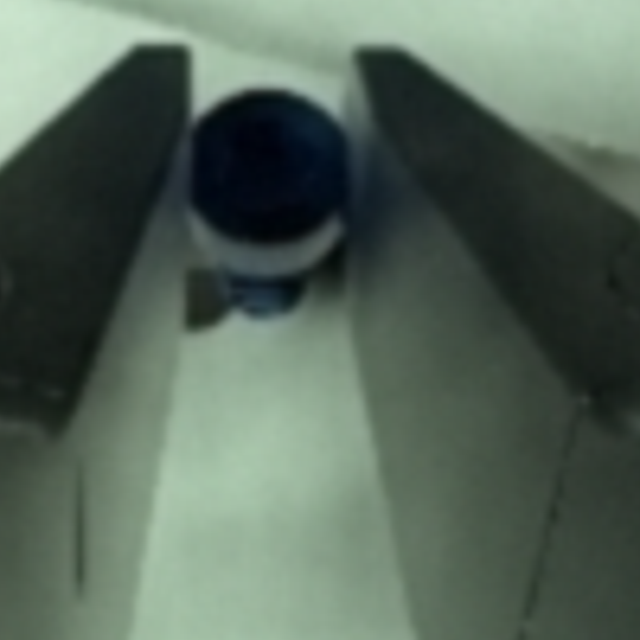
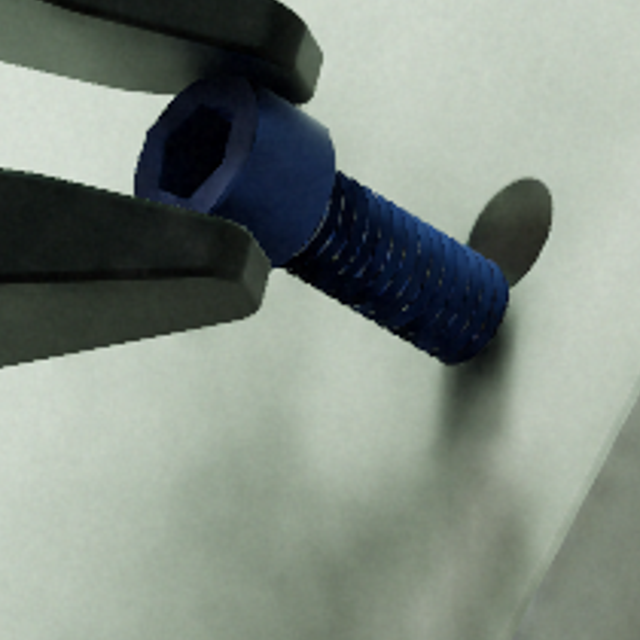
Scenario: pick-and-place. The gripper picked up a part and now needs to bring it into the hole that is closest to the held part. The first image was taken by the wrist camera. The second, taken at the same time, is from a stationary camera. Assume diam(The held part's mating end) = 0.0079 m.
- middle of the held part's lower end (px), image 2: (472, 315)

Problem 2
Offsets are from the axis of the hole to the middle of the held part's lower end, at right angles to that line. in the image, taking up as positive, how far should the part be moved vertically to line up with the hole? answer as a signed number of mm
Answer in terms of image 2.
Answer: +6 mm

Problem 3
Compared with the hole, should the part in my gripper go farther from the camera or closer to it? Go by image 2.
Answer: It should go farther from the camera.

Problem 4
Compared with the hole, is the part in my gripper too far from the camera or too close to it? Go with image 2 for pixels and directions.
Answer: It's too close to the camera.
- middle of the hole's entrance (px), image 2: (506, 236)
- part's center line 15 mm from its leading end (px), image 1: (266, 221)
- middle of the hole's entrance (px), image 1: (192, 280)
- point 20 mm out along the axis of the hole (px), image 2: (297, 120)
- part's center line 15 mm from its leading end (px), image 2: (324, 228)

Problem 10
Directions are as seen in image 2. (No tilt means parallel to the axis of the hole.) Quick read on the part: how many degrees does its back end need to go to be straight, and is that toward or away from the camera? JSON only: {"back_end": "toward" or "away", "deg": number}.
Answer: {"back_end": "away", "deg": 4}
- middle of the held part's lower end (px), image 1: (265, 276)
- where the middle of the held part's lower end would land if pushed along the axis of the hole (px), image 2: (482, 320)
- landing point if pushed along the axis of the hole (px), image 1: (265, 278)
